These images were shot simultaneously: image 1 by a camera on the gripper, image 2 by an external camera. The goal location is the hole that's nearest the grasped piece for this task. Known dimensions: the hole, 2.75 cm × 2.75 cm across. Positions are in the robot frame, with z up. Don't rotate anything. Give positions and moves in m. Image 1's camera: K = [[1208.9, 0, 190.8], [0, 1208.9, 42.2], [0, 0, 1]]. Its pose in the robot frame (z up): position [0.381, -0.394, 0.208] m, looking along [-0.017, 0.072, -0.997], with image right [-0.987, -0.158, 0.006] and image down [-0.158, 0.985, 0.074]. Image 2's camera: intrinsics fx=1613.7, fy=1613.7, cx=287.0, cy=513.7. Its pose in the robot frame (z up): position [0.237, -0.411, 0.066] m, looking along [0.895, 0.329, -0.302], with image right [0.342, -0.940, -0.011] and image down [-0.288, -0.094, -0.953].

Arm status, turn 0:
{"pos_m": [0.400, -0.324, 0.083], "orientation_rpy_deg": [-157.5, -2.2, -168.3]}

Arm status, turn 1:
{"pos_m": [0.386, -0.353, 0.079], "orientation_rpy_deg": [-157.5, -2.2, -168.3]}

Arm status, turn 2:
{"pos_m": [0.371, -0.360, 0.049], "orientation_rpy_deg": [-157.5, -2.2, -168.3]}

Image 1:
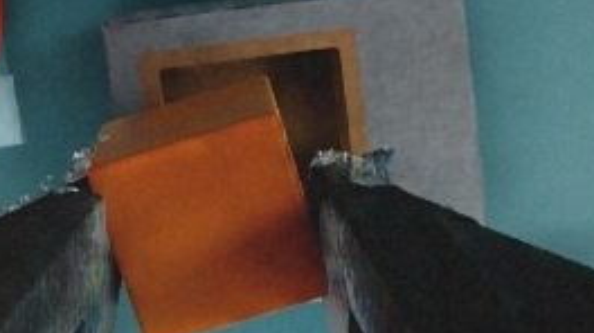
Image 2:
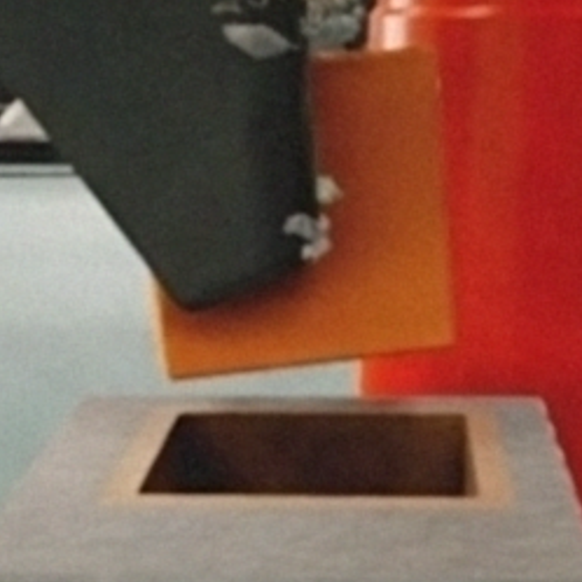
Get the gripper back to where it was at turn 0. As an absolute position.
[0.400, -0.324, 0.083]
